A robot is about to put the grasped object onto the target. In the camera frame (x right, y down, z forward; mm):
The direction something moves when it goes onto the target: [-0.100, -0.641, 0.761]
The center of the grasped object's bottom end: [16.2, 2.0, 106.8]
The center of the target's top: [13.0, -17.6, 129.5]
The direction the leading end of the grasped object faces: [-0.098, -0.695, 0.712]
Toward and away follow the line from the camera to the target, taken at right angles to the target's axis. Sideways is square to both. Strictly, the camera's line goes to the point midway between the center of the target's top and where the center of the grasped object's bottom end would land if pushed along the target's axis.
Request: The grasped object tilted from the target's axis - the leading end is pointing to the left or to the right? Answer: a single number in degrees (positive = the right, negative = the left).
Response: 1
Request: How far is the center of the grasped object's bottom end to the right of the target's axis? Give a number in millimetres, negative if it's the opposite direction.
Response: 0.1
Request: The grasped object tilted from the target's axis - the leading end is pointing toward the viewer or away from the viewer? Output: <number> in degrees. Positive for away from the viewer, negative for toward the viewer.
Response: -4
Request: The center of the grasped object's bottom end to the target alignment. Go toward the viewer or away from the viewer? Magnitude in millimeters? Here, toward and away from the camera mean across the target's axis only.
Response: toward, 0.4 mm
